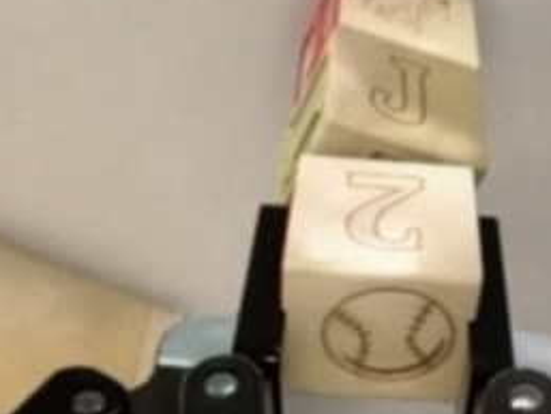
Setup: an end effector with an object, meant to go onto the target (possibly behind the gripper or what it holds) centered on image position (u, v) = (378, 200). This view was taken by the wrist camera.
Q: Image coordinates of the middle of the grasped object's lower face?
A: (380, 224)
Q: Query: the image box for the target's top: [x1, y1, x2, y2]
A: [270, 116, 491, 273]
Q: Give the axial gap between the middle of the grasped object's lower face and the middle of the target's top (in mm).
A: 3.9 mm
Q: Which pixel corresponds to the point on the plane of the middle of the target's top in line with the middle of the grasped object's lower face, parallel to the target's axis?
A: (380, 209)
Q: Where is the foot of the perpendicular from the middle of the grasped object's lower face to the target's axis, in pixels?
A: (378, 215)
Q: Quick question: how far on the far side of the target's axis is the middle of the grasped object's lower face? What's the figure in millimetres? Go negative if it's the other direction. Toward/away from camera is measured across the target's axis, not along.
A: 2.2
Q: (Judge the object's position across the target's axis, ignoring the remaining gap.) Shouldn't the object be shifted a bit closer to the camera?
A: Yes
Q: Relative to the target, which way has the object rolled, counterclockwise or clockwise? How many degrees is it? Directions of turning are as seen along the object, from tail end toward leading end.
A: Counterclockwise, 18°
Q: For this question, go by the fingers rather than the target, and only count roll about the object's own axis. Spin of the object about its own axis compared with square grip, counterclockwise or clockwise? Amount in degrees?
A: Clockwise, 2°
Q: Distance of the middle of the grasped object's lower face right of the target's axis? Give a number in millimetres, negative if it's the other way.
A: 0.4
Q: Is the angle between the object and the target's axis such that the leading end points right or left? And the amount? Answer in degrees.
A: Right, 1°
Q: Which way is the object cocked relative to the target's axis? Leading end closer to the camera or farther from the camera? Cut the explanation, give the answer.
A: Farther
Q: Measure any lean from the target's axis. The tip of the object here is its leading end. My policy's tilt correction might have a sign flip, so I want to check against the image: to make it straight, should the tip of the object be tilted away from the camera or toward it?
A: The tip should be tilted toward the camera.
